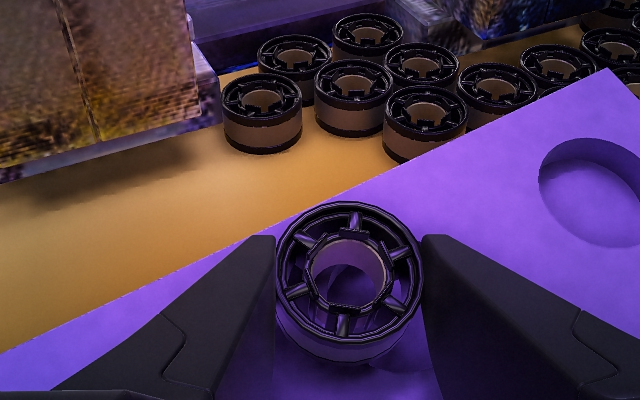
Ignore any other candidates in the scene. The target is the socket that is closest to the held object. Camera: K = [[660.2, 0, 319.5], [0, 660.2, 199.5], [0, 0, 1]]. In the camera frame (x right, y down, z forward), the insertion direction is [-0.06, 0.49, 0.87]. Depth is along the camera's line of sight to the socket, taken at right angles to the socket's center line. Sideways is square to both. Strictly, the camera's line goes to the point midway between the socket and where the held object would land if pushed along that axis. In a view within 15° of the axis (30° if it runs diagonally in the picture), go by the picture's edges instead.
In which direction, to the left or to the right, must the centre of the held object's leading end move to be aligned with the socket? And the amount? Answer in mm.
9.8 mm right
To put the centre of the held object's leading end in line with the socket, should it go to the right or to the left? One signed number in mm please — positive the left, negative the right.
-9.8
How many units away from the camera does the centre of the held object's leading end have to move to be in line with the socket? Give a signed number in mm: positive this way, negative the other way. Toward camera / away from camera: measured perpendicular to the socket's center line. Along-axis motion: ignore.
3.8
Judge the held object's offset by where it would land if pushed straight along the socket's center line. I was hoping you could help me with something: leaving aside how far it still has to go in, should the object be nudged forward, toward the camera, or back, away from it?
back
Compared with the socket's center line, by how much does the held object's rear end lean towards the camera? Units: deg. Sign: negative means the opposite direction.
1
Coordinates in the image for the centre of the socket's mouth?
[397, 301]
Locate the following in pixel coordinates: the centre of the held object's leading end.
[342, 296]
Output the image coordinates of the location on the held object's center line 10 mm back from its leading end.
[347, 277]
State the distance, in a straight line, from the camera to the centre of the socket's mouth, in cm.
12.6 cm
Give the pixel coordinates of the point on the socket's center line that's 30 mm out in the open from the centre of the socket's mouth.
[431, 229]
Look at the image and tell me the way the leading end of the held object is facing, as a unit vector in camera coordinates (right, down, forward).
[-0.05, 0.47, 0.88]
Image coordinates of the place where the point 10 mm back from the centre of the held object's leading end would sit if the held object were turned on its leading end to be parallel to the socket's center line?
[348, 275]
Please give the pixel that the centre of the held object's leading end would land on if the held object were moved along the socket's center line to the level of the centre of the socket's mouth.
[342, 300]
